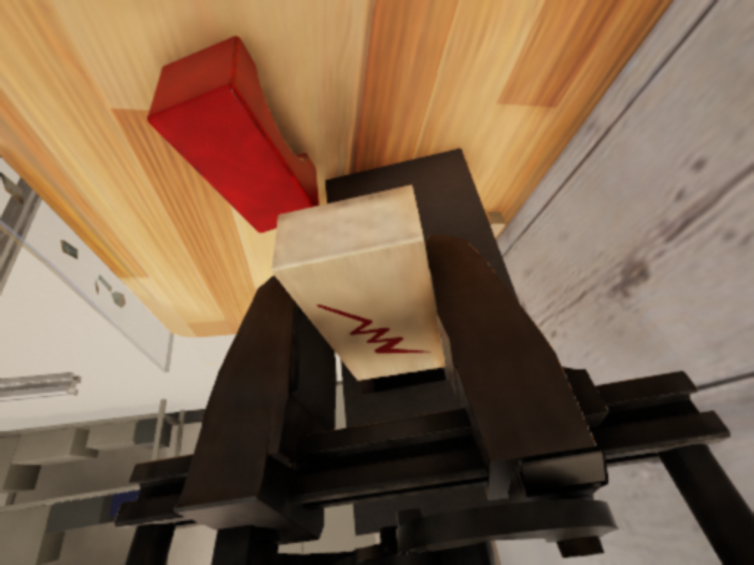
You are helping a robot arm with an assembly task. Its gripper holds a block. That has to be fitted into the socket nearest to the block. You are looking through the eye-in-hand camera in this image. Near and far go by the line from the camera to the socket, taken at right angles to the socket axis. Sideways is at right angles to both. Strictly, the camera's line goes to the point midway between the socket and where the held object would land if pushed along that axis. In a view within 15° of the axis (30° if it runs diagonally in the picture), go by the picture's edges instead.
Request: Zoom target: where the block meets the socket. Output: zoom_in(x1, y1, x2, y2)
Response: zoom_in(270, 150, 570, 450)
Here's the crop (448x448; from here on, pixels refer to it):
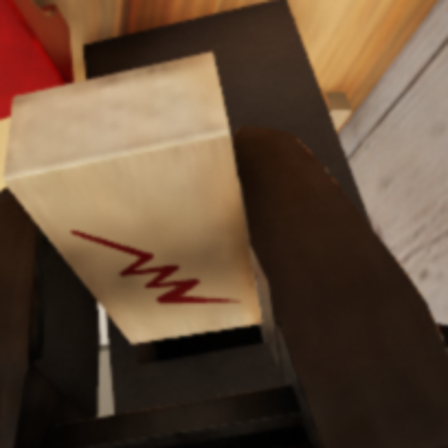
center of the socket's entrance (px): (196, 314)
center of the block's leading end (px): (192, 302)
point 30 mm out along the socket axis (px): (179, 273)
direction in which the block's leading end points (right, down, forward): [0.21, 0.56, 0.80]
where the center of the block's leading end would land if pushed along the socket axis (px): (197, 314)
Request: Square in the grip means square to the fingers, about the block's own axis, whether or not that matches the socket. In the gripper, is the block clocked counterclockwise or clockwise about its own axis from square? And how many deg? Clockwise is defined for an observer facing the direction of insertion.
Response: clockwise, 2 degrees
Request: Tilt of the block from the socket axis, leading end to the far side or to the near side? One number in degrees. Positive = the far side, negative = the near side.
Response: -7
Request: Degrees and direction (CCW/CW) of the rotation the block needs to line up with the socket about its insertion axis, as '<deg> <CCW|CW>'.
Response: 2 CCW
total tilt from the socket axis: 7 degrees
